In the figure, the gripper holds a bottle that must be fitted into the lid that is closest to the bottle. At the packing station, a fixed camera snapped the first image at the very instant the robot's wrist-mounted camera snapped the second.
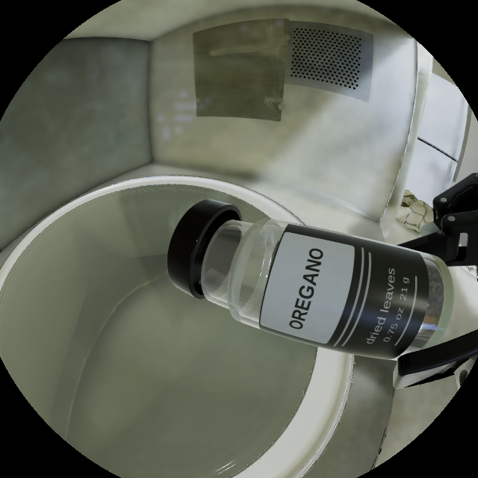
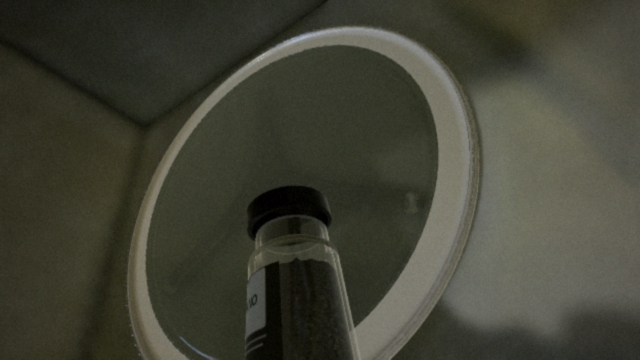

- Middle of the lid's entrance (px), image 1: (220, 254)
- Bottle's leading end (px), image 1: (226, 262)
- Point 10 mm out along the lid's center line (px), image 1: (240, 261)
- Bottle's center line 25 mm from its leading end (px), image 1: (281, 277)
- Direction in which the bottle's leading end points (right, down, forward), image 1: [-0.89, -0.20, 0.41]
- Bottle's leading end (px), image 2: (292, 236)
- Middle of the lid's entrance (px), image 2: (290, 227)
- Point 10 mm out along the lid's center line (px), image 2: (293, 245)
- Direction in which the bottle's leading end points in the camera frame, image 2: [-0.15, -0.71, 0.69]
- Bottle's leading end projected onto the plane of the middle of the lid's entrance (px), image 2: (291, 230)
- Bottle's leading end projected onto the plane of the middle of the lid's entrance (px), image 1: (219, 259)
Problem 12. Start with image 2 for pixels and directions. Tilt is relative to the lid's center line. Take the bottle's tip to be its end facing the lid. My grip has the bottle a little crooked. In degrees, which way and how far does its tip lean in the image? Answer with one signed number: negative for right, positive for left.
-3°
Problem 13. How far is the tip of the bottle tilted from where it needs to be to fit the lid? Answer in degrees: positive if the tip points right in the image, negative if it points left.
+3°
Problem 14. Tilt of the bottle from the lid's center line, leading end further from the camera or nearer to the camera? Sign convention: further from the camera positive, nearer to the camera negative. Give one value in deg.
6
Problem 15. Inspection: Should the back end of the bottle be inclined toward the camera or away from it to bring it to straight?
The back end should be inclined 6° away from the camera.
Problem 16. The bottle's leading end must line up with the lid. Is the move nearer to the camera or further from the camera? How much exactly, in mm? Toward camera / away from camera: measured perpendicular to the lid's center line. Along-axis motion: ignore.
2.4 mm nearer
